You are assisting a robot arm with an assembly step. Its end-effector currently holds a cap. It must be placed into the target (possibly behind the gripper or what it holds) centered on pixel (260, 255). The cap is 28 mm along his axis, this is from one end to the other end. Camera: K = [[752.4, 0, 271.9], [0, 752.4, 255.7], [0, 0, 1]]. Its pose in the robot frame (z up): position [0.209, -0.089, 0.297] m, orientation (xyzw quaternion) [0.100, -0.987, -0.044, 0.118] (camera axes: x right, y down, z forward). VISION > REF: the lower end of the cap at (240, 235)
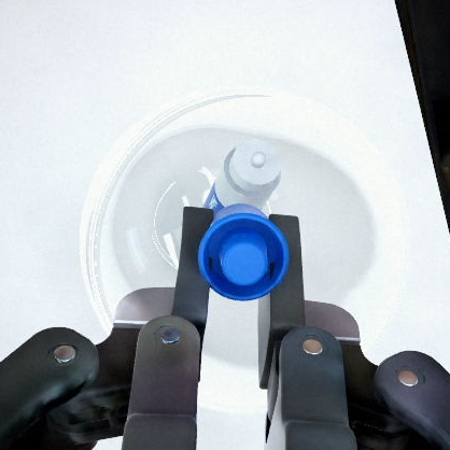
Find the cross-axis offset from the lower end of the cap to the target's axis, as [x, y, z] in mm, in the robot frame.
[-6.6, 4.1, 0.0]
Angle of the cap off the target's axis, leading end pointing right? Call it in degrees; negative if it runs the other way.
8.6
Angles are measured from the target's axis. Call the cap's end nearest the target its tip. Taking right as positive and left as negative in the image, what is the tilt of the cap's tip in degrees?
8.6°
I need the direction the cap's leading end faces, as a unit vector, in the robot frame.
[-0.12, -0.15, -0.98]
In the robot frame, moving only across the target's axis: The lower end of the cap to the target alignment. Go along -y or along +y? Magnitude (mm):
+y, 4.1 mm
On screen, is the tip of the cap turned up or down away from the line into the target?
up
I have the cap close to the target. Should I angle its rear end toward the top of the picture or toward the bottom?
Top
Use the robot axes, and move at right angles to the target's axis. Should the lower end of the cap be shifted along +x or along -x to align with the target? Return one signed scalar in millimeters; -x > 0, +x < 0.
6.6
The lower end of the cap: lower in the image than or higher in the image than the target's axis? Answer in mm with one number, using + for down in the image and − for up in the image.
-5.4
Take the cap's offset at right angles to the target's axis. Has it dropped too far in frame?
No
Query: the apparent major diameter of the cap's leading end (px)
65 px
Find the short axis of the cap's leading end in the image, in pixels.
63 px
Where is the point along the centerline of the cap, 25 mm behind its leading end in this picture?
(244, 260)
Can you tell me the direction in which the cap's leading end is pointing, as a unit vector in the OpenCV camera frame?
[-0.07, -0.23, 0.97]
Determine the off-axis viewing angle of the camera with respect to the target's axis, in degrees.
13.6 degrees
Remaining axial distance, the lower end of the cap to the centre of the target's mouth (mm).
Can't tell exactly when looking along the axis: roughly 0 to 7 mm. A side view would help.
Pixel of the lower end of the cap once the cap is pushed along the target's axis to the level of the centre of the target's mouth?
(237, 234)
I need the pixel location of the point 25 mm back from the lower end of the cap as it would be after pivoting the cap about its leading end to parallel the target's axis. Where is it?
(262, 245)
